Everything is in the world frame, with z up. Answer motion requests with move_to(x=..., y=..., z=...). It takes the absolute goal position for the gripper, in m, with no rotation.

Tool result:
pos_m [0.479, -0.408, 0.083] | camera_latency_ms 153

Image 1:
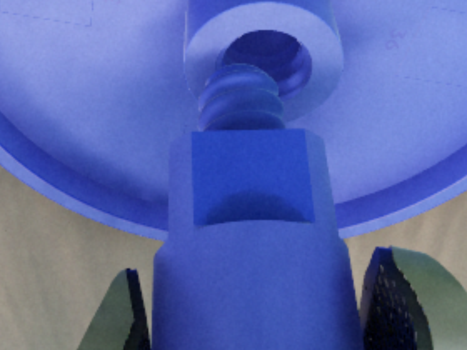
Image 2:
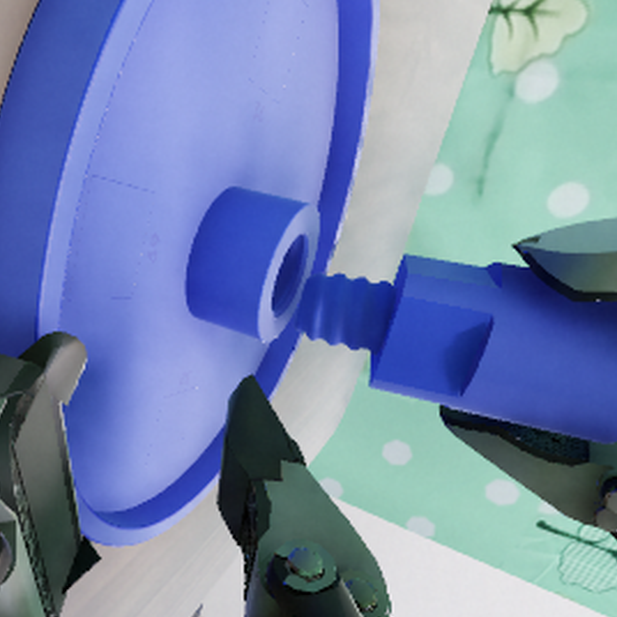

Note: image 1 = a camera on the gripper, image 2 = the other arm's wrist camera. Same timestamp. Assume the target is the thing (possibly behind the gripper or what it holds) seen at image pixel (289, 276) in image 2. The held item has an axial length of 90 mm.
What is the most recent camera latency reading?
153 ms
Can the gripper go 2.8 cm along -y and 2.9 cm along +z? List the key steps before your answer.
Now at [0.479, -0.408, 0.083]
Move by [0.000, -0.028, 0.029]
x: 0.479 + 0.000 = 0.479
y: -0.408 - 0.028 = -0.436
z: 0.083 + 0.029 = 0.112
So: move_to(x=0.479, y=-0.436, z=0.112)
